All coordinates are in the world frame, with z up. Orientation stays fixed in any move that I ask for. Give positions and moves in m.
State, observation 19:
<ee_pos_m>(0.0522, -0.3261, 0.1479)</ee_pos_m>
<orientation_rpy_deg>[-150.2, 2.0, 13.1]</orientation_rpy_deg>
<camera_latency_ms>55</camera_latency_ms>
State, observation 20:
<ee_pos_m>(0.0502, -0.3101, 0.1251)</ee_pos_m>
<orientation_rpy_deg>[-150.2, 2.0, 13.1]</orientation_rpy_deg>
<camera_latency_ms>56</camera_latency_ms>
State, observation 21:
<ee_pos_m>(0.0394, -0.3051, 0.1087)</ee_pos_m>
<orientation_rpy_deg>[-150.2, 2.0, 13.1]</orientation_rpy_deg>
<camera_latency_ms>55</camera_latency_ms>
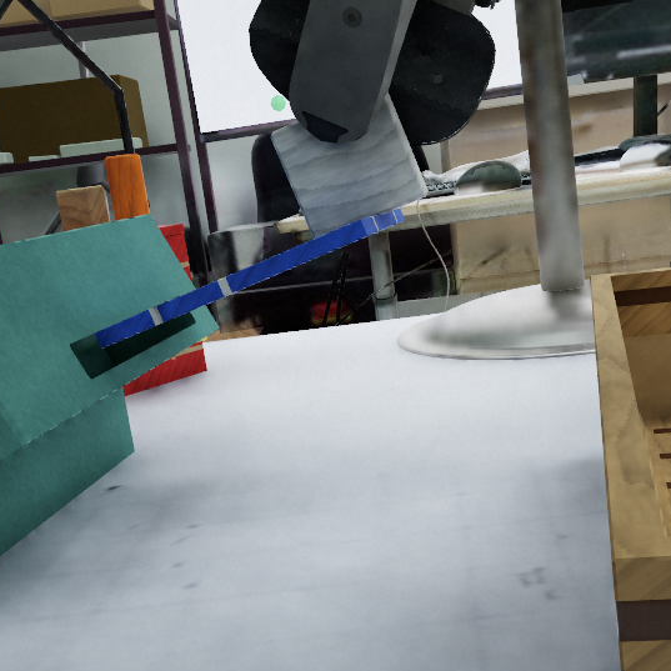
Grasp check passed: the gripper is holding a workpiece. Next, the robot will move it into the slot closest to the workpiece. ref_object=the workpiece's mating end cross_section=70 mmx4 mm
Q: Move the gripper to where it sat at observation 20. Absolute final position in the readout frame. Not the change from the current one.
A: (0.0502, -0.3101, 0.1251)
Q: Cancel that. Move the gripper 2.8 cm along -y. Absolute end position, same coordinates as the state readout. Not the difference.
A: (0.0394, -0.3331, 0.1087)
